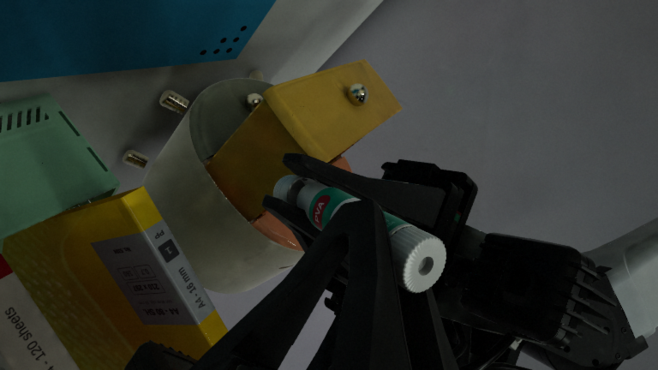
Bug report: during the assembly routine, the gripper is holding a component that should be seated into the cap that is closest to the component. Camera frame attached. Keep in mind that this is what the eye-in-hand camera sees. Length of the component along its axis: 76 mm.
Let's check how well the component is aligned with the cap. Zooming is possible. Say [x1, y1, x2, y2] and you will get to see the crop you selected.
[250, 150, 350, 250]
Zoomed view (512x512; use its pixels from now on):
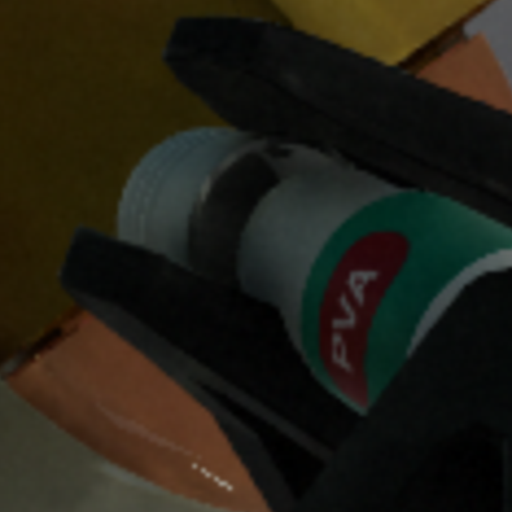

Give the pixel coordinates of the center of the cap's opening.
(283, 239)

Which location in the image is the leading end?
(309, 248)

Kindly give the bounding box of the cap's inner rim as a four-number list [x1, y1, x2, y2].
[194, 144, 369, 334]

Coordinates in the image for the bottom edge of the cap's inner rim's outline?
(265, 333)

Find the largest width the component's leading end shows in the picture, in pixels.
171 px

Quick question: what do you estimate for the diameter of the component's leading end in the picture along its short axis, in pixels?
142 px

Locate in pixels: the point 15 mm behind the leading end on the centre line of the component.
(392, 297)

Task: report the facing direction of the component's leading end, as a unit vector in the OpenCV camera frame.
[-0.51, -0.25, 0.82]

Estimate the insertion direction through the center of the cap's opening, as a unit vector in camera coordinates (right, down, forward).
[-0.45, -0.05, 0.89]

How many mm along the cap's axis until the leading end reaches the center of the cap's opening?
2.7 mm

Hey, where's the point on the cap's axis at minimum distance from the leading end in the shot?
(295, 241)

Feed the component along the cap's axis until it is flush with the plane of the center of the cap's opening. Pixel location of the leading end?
(298, 246)

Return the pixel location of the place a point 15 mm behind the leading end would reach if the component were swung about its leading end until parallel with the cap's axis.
(381, 262)

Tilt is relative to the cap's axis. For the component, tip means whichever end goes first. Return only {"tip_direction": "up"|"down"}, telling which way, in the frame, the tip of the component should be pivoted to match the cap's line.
{"tip_direction": "down"}

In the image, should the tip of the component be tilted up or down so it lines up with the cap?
down

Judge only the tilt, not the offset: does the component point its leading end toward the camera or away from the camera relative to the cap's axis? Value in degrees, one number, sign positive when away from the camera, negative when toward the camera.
-7

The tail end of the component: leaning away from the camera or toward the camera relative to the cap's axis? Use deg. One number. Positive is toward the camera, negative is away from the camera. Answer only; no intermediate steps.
-7

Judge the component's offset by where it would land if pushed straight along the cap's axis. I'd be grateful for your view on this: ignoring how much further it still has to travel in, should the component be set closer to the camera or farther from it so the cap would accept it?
closer

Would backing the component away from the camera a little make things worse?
Yes
